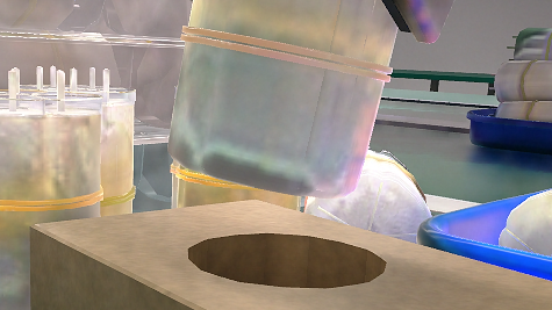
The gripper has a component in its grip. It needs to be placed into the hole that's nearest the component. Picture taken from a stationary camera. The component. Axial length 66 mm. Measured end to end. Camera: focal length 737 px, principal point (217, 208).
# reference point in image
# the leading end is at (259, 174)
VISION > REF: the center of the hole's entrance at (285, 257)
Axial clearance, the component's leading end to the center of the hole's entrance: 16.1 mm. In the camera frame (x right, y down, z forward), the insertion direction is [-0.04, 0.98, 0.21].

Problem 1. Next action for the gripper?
Tilt the component's rear end 9.1° left, pivoting on its leading end. Move the component 6.0 mm right and 1.4 mm toward the camera. Then push it straight in.
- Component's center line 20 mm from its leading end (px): (281, 73)
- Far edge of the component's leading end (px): (261, 162)
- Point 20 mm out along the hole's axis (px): (291, 157)
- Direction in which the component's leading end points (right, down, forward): [-0.20, 0.96, 0.20]
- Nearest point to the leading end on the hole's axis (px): (290, 177)
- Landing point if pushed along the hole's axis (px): (255, 253)
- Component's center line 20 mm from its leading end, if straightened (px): (264, 71)
